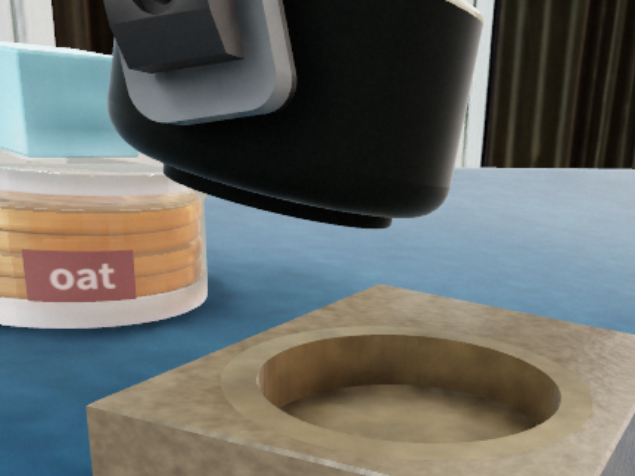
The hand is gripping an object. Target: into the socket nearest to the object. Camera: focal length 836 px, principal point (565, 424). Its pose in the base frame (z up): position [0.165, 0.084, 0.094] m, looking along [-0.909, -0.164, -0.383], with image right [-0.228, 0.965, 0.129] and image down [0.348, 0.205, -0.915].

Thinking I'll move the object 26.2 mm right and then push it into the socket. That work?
No. Tilt the object's top 9° left and 3° toward the camera, pivoting on its bottom. Then make that move, and push it straight in.
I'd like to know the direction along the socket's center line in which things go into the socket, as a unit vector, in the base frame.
[0.00, 0.00, -1.00]
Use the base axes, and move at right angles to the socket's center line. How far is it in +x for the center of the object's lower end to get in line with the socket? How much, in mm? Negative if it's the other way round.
-12.2
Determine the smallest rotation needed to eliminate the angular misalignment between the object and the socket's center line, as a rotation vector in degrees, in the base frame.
[7, 6, 0]
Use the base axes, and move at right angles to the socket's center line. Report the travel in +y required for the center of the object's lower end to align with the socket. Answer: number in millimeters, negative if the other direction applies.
23.2
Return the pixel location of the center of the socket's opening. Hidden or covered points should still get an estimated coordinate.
(414, 380)
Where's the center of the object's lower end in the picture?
(282, 199)
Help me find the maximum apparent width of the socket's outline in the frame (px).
305 px
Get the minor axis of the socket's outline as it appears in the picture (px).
107 px
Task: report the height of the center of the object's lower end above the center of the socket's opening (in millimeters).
34.8 mm
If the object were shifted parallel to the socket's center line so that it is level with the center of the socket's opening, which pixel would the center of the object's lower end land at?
(282, 376)
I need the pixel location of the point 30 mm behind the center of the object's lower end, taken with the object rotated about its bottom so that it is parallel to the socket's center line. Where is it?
(282, 20)
